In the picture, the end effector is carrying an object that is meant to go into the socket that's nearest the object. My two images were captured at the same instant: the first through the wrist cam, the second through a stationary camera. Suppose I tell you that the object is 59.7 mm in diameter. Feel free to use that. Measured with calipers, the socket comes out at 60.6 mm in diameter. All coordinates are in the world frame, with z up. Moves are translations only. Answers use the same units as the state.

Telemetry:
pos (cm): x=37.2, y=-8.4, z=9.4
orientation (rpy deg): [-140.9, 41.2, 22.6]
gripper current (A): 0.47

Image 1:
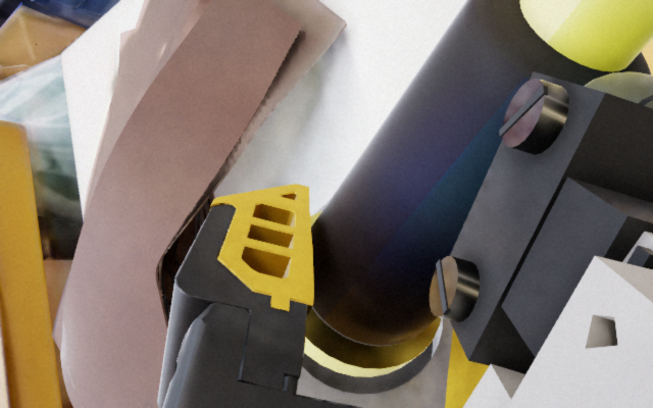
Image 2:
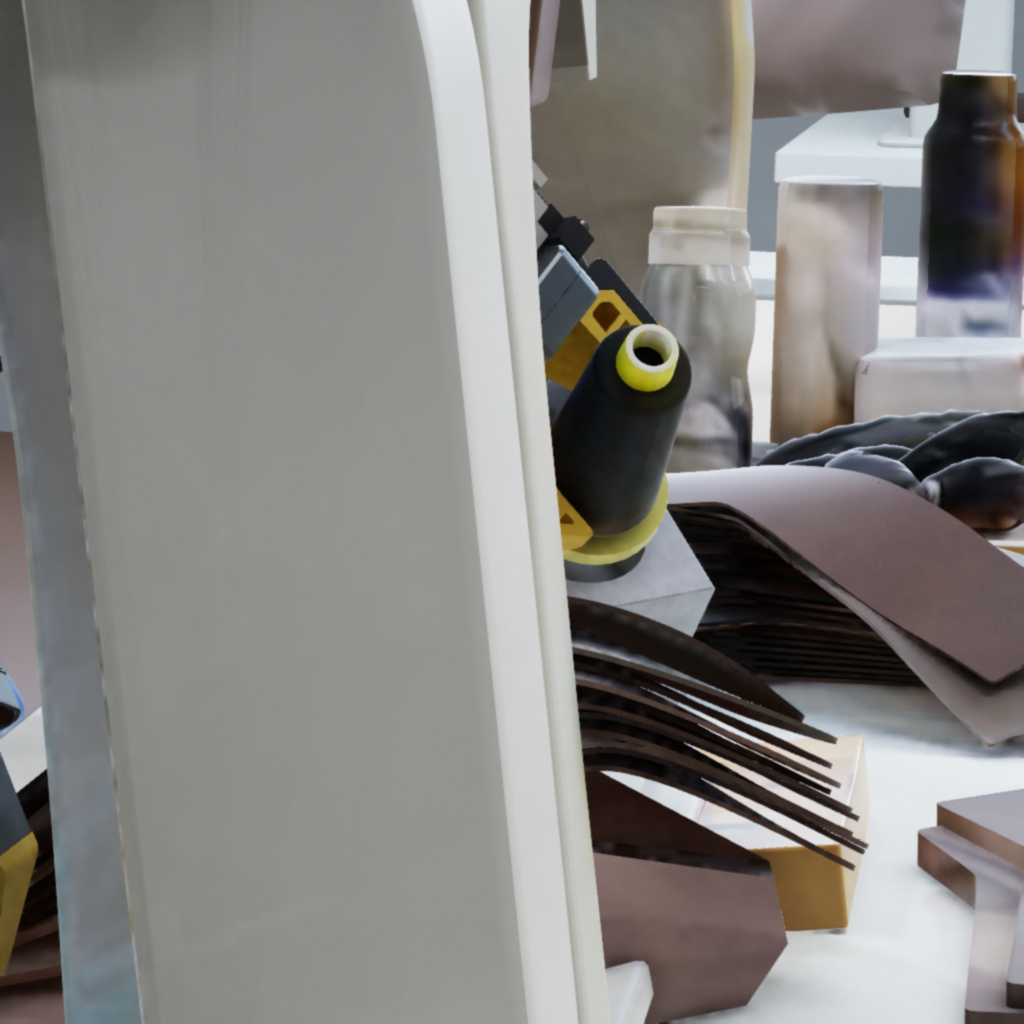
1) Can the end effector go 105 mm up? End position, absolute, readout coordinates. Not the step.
x=37.2, y=-8.4, z=19.9
